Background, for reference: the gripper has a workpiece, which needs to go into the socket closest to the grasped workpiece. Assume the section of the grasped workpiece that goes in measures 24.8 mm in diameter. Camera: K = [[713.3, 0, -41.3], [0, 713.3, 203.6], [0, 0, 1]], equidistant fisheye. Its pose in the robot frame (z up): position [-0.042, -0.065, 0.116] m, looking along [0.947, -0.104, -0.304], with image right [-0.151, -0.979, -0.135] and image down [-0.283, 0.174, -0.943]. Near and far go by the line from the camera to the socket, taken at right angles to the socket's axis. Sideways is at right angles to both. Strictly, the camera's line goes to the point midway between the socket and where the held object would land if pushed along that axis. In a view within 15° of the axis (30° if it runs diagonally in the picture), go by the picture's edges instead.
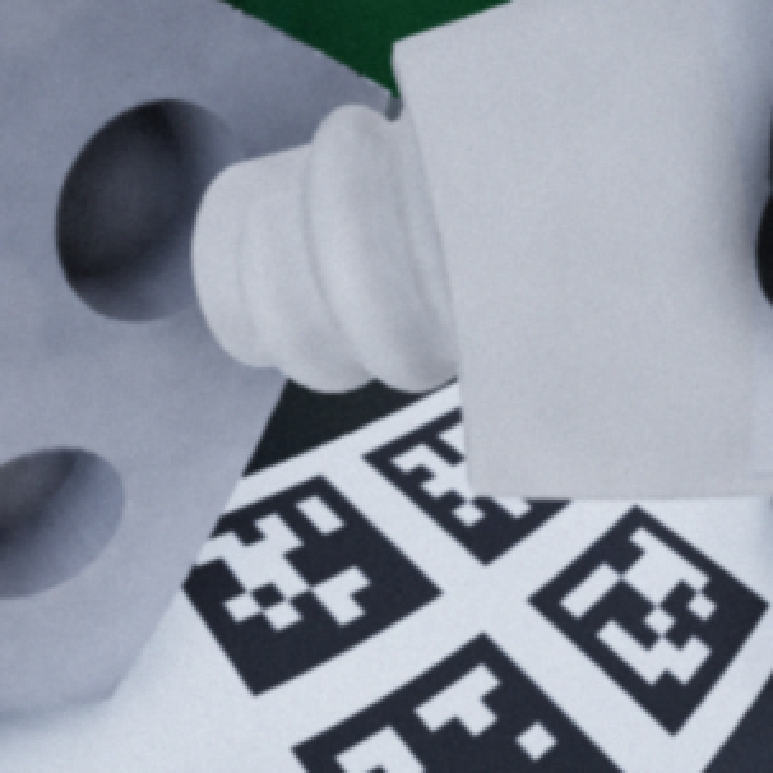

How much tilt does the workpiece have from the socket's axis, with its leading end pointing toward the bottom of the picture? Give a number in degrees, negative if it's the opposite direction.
28
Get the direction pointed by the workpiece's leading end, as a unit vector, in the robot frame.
[0.84, 0.42, -0.34]
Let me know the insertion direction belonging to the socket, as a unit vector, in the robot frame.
[0.99, 0.13, 0.00]
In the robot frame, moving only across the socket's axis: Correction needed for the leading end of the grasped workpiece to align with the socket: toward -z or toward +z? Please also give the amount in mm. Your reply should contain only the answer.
+z, 0.9 mm
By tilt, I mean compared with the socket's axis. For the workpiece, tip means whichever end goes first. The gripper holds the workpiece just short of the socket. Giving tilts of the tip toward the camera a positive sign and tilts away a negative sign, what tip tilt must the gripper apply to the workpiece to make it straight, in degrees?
-3°
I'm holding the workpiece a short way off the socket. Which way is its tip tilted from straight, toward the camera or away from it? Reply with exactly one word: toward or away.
toward
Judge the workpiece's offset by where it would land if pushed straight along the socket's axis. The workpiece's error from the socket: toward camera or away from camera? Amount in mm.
Away from camera, 1.7 mm.
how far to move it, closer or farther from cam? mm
closer, 1.7 mm
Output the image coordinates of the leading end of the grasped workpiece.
[255, 264]
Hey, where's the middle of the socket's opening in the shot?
[160, 215]
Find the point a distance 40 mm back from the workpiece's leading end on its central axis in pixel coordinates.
[672, 195]
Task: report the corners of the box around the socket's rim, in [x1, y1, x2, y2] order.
[55, 100, 250, 322]
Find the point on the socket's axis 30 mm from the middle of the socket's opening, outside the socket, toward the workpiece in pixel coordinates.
[344, 315]
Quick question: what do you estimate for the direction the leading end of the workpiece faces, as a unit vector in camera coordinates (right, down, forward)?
[-0.50, 0.16, 0.85]
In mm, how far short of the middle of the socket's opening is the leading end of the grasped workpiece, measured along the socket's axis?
15.8 mm
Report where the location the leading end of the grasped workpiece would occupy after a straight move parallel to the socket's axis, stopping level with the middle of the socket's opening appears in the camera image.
[171, 219]
